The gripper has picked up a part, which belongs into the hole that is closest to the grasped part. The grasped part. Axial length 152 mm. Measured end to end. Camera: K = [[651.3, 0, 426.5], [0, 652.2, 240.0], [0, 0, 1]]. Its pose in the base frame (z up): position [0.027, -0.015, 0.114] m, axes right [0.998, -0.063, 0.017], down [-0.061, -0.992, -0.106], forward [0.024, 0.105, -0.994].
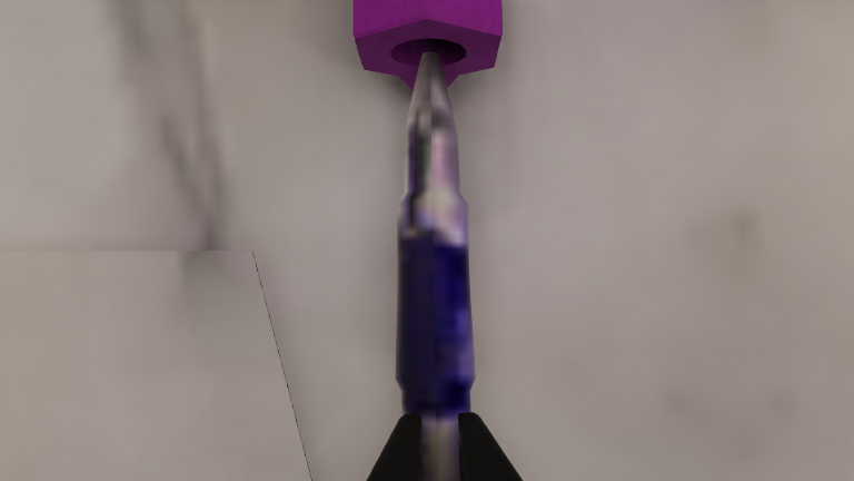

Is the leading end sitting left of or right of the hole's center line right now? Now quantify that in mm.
right, 0.3 mm
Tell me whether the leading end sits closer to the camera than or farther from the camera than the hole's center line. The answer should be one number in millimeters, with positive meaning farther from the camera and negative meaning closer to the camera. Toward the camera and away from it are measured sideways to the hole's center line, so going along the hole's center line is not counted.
-1.7
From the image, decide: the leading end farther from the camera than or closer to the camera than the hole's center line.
closer
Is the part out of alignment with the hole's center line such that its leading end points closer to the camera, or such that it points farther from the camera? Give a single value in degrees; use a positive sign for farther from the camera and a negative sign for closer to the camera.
-1
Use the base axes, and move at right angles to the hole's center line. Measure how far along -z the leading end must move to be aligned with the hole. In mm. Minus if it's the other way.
+1.8
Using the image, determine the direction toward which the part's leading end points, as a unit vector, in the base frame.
[0.04, 1.00, 0.02]
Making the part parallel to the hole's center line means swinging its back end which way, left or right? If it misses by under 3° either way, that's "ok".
ok
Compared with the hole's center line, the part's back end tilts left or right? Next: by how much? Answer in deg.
right, 1°
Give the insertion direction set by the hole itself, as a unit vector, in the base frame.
[0.05, 1.00, 0.00]
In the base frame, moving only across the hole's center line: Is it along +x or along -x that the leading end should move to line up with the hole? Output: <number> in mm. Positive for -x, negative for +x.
+0.3
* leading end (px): (430, 54)
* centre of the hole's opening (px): (428, 54)
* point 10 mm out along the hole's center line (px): (429, 109)
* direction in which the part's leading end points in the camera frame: [-0.02, -1.00, 0.08]
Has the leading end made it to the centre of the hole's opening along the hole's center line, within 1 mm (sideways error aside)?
yes
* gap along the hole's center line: 0.7 mm
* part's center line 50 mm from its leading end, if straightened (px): (434, 349)
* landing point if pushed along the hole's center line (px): (430, 50)
